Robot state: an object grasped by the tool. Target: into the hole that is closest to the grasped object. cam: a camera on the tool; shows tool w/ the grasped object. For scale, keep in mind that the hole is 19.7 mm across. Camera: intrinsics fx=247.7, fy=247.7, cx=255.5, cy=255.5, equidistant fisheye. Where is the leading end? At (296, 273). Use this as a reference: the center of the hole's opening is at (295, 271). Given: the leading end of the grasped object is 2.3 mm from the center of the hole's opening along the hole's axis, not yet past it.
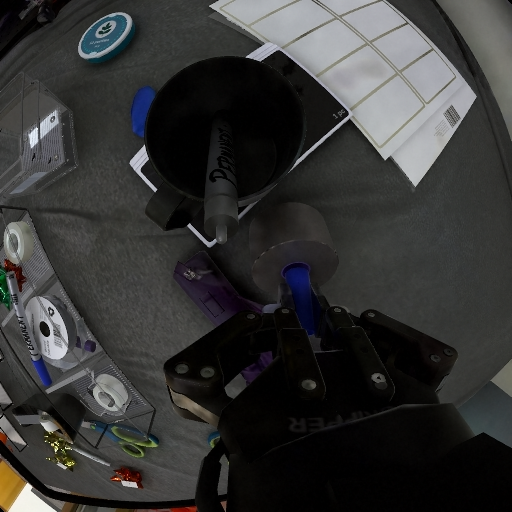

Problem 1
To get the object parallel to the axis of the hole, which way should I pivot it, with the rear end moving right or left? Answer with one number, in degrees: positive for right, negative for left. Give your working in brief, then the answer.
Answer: Leading end at (296, 273)
30 mm back along its center line: (301, 312)
If it were straight, that would be at (304, 310)
The difference has a component of 3.4 px left
At about 1.53 px/mm, that's 3.4 / 1.53 = 2.2 mm
Its rear end leans asin(2.2 / 30) = 4° that way, so its leading end points right
=> 4
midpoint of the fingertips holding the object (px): (297, 295)
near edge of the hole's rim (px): (294, 263)
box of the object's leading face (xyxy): [285, 267, 308, 280]
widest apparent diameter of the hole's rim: 27 px
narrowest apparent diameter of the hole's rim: 16 px
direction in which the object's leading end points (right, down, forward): [-0.01, -0.80, 0.60]
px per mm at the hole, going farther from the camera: 0.8
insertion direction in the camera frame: [-0.06, -0.75, 0.66]
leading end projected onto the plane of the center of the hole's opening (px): (296, 271)
